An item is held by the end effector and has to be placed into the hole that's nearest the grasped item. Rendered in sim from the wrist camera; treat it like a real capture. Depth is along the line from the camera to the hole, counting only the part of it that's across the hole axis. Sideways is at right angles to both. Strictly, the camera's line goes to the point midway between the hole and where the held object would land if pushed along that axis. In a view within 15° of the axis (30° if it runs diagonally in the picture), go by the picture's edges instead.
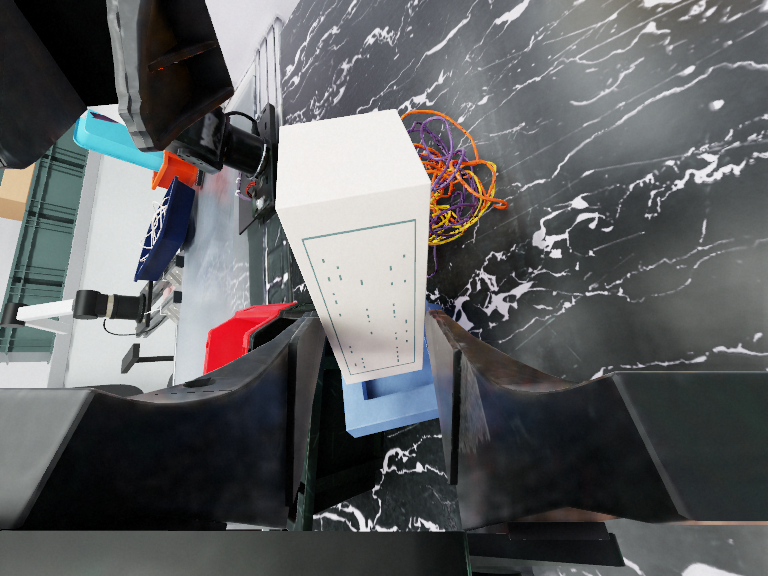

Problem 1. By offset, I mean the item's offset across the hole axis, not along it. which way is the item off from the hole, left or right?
left
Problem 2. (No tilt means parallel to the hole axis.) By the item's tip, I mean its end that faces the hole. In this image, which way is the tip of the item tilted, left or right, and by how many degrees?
Left, 8 degrees
